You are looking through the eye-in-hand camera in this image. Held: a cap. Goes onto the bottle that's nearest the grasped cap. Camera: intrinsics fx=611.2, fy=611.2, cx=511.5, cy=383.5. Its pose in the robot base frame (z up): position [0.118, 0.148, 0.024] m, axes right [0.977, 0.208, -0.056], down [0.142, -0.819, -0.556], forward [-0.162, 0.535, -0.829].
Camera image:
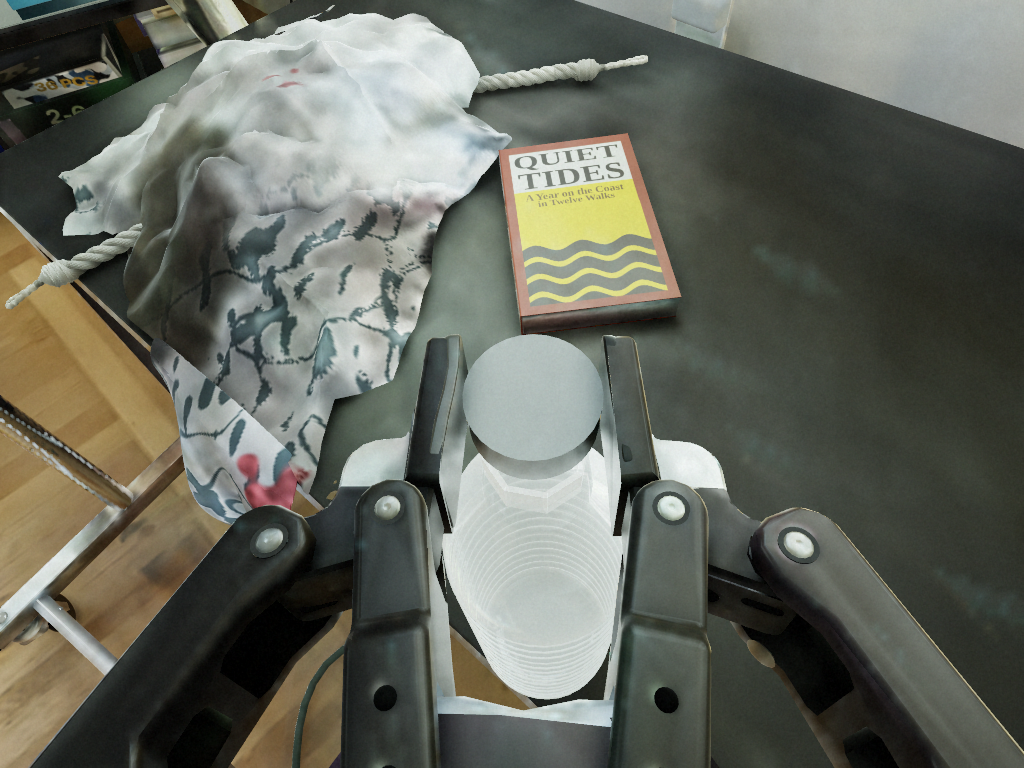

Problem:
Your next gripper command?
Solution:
Swing the cap's top 7° farther from the camera, pivoting on its leading end. Shift the cap 5.6 mm closer to the camera. Then slide it straight on.
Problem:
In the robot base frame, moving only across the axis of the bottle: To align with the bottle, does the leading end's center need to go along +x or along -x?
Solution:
+x
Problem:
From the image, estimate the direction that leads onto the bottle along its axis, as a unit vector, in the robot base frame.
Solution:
[0.00, 0.00, -1.00]
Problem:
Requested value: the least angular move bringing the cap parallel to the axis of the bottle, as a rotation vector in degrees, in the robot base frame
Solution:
[-6, -2, 0]
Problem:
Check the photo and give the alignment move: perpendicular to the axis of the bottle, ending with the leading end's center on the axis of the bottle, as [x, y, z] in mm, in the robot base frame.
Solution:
[1.3, -5.5, 0.0]
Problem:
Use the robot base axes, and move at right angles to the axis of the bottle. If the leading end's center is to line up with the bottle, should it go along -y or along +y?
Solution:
-y
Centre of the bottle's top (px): x=535, y=448
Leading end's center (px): x=533, y=417
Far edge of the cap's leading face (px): x=530, y=360
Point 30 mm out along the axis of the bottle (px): x=531, y=373
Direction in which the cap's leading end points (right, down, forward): [0.05, 0.46, 0.89]
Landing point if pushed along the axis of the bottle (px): x=534, y=427
